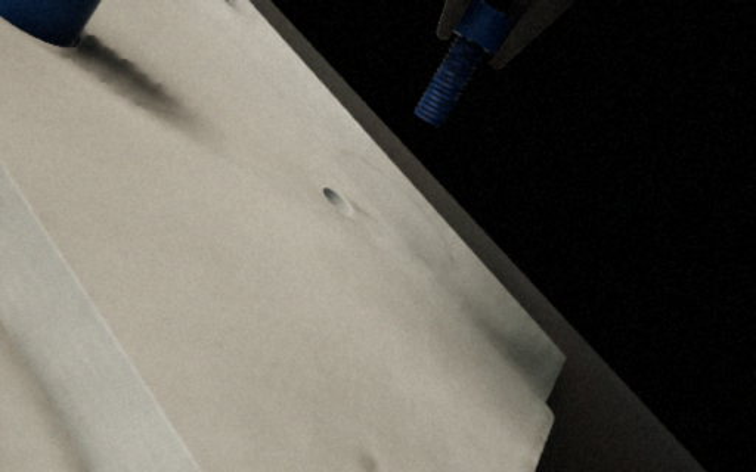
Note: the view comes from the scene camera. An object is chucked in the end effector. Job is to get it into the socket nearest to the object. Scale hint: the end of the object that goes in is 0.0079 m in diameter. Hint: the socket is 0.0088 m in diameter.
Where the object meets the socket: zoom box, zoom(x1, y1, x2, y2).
zoom(240, 0, 560, 320)
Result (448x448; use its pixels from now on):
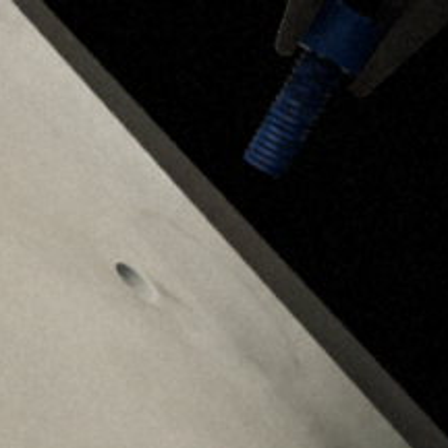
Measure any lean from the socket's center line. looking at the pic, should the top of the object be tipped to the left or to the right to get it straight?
right
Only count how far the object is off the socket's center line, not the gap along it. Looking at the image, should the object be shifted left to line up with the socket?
Yes
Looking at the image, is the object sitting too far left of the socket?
No
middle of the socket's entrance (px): (135,280)
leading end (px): (262,167)
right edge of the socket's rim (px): (153,297)
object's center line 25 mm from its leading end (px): (342,29)
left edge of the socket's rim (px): (117,263)
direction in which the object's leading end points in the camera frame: [-0.48, 0.81, 0.33]
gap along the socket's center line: 30 mm
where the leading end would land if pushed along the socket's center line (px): (146,289)
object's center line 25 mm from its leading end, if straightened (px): (371,52)
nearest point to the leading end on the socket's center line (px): (251,157)
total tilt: 14 deg
